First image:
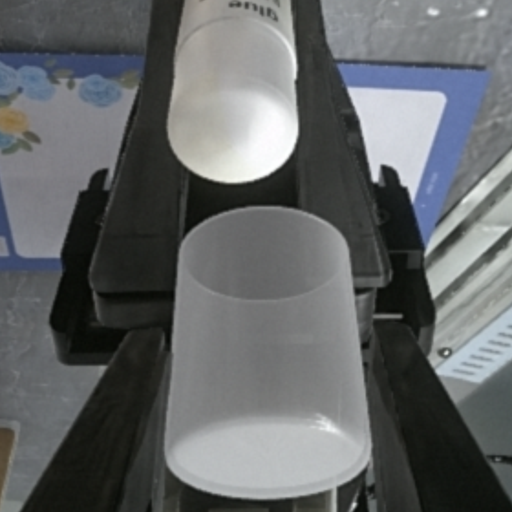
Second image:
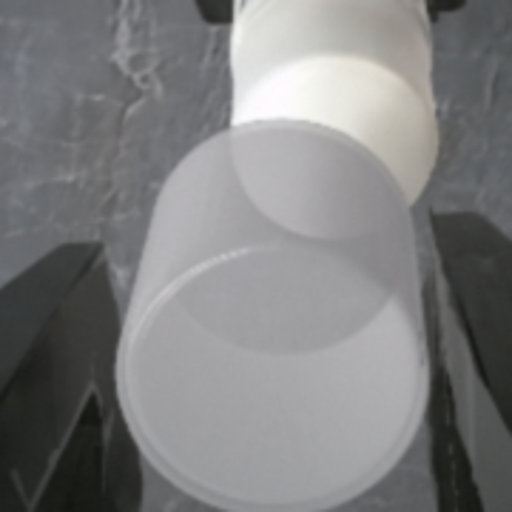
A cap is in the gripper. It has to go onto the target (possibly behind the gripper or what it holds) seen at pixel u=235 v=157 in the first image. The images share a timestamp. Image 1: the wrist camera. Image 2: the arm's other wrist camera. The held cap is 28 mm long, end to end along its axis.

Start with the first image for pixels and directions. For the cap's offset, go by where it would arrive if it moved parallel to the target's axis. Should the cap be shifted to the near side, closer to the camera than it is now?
No

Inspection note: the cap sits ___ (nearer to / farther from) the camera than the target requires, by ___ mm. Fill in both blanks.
Nearer to, 1.8 mm
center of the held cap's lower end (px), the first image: [263, 257]
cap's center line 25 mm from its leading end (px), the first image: [267, 438]
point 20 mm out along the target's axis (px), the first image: [234, 259]
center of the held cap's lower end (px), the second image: [282, 242]
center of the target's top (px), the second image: [328, 144]
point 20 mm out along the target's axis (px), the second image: [327, 219]
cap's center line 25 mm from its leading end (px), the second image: [273, 370]
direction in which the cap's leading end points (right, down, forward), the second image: [0.03, -0.34, 0.94]
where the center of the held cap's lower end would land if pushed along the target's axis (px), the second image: [288, 162]
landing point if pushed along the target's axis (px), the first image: [261, 150]
